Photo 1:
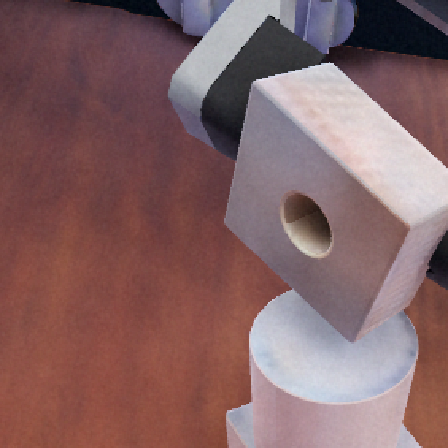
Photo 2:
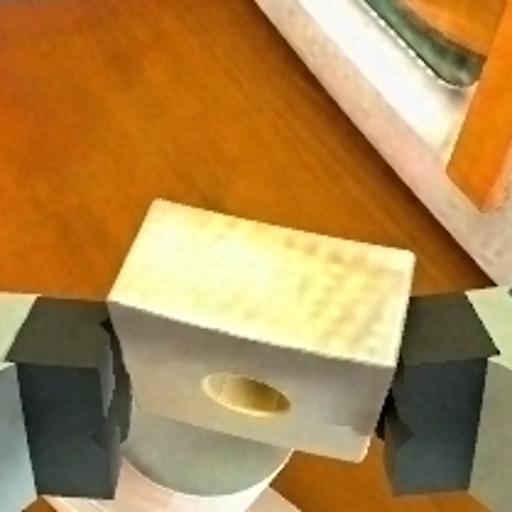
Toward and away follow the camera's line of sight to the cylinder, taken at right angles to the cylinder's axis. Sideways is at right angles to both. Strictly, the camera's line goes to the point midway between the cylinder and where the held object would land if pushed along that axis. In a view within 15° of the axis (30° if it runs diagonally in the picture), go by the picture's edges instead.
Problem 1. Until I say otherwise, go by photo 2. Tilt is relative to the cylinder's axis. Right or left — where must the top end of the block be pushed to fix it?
It must be pushed to the right.

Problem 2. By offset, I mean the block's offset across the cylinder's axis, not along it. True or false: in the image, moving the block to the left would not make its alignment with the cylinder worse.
True

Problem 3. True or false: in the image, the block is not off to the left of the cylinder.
True

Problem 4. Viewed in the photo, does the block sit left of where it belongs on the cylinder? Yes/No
No

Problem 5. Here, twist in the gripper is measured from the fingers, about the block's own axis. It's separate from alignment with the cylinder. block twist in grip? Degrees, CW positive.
+16°

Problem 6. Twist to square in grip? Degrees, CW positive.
-16°
